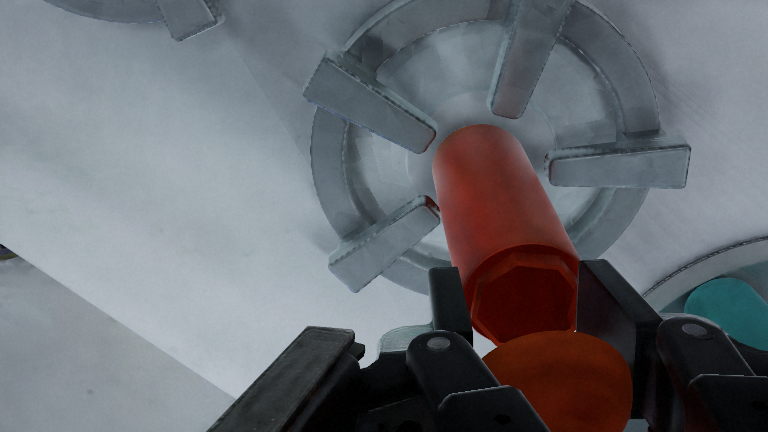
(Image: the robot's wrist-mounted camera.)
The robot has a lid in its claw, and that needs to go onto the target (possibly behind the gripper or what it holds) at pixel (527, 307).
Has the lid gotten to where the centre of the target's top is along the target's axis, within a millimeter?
No
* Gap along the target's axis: 35 mm
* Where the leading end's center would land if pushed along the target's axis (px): (522, 294)
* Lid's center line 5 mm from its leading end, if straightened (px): (549, 409)

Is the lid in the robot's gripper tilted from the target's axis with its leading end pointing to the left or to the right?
Left

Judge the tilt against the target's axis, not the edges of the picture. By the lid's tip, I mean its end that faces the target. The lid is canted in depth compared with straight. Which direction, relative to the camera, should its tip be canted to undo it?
Away from the camera

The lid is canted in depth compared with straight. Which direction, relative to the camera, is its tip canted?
Toward the camera

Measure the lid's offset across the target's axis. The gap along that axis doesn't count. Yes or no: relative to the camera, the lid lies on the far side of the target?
No

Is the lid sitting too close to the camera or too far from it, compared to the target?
Too close
